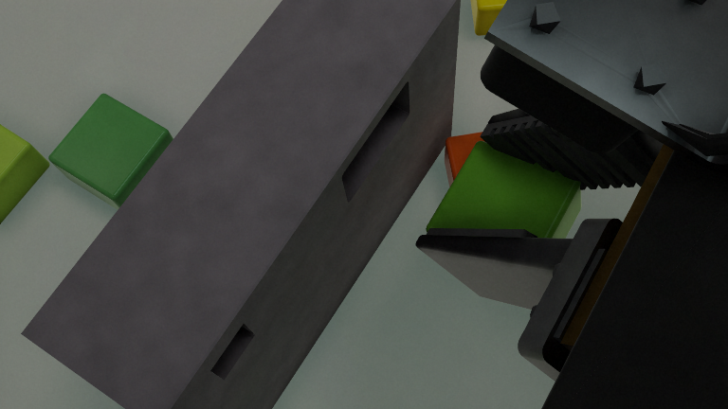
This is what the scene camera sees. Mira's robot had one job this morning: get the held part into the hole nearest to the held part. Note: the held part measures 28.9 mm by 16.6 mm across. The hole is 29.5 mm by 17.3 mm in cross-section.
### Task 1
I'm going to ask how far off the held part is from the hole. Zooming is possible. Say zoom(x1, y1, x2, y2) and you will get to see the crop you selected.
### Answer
zoom(190, 0, 570, 380)
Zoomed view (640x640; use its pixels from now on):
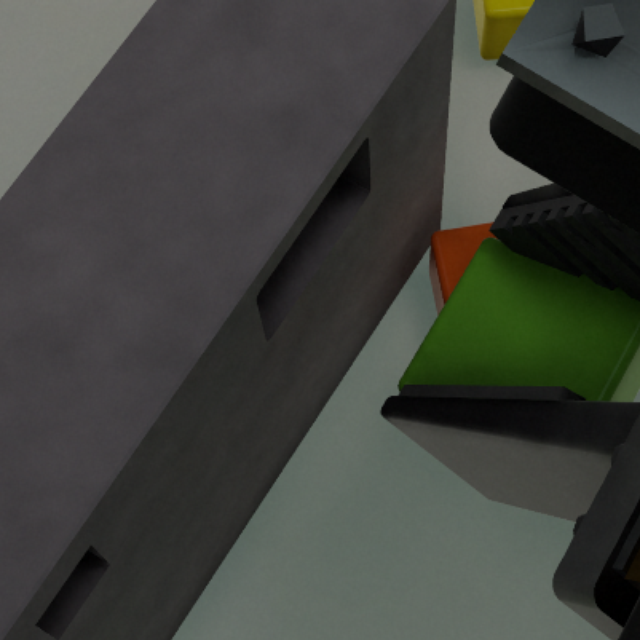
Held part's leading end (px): (448, 331)
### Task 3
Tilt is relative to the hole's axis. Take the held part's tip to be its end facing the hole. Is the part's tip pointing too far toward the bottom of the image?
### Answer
Yes
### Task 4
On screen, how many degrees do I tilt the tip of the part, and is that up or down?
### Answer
5°, up
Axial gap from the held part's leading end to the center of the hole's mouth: 2.00 cm
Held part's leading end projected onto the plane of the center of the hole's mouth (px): (339, 272)
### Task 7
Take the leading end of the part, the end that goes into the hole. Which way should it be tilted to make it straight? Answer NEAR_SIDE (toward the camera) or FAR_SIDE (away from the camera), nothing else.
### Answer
NEAR_SIDE
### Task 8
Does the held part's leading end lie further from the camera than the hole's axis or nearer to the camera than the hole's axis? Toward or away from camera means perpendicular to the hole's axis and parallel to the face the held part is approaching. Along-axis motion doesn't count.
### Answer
Further
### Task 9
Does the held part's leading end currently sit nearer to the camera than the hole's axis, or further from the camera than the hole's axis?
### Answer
Further
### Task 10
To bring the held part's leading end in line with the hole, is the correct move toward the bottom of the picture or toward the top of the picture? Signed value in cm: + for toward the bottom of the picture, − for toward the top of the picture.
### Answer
-0.25
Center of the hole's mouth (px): (316, 241)
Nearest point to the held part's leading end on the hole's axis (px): (436, 306)
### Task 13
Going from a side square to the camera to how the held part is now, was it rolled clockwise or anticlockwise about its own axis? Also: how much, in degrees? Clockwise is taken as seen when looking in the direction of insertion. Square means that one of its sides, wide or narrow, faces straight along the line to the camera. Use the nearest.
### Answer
Clockwise, 20°
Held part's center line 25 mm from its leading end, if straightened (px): (592, 410)
